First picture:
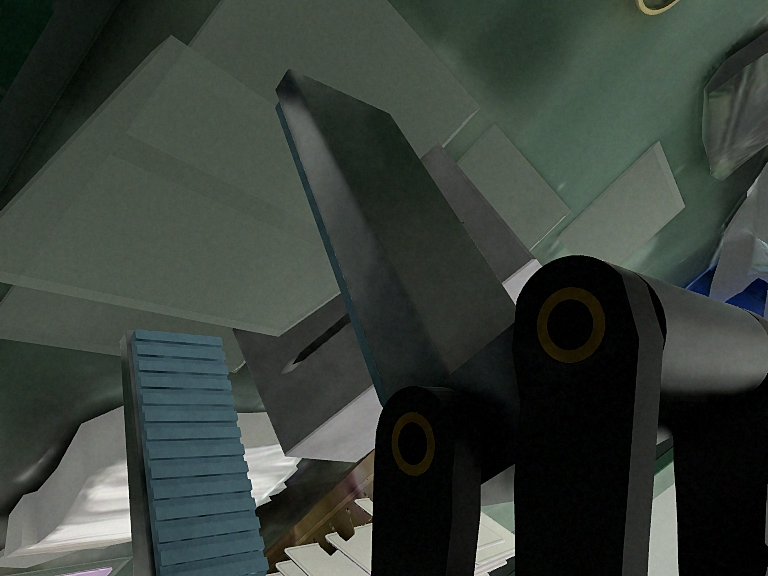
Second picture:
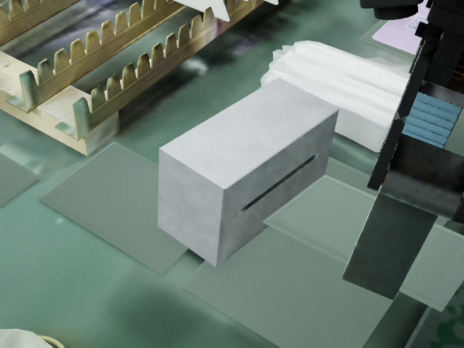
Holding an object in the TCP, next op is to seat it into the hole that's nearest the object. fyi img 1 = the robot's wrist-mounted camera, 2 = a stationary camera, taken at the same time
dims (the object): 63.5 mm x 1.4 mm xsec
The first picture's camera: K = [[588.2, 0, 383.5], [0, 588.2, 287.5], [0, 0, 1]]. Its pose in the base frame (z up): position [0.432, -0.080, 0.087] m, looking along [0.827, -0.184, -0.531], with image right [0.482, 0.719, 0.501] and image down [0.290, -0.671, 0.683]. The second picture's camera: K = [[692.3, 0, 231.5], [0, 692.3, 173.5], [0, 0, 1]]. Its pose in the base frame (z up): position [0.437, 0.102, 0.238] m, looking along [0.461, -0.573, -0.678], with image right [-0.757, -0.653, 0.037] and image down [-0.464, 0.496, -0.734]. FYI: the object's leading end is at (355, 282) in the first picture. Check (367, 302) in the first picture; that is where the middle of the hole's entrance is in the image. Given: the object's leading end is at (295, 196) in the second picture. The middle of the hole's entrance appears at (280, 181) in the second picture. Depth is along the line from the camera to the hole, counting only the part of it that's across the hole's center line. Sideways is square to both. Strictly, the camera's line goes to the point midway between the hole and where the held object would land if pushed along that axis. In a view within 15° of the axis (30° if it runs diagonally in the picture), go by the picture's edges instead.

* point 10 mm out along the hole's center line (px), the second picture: (296, 190)
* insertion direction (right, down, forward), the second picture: [-0.76, -0.46, 0.46]
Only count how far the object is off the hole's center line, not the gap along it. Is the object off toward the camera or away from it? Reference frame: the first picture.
toward
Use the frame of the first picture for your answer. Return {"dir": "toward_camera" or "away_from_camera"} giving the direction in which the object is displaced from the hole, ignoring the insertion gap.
{"dir": "toward_camera"}
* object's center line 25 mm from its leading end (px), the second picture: (338, 216)
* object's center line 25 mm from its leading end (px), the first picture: (301, 262)
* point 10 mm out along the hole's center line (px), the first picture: (350, 293)
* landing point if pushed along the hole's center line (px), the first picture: (376, 294)
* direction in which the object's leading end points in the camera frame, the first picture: [0.52, 0.20, 0.83]
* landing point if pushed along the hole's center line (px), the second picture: (276, 185)
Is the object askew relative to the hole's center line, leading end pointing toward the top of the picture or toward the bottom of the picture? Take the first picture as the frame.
up
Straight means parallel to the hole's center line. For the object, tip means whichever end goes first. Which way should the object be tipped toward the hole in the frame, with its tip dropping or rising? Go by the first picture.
dropping
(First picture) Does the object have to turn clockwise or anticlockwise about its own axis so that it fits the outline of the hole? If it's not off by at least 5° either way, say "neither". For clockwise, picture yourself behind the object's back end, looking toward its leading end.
anticlockwise
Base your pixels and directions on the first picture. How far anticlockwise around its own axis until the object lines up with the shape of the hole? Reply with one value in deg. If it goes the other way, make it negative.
8
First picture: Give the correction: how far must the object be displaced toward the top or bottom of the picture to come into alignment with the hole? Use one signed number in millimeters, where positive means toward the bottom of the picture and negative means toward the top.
+4 mm
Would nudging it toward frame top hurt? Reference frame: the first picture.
Yes
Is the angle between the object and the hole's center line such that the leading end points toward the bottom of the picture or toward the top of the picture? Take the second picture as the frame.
down
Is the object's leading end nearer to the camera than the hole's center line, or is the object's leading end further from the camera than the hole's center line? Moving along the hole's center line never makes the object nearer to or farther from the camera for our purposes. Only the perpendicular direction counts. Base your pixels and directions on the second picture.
nearer
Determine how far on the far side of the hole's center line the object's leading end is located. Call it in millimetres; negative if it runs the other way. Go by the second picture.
-3
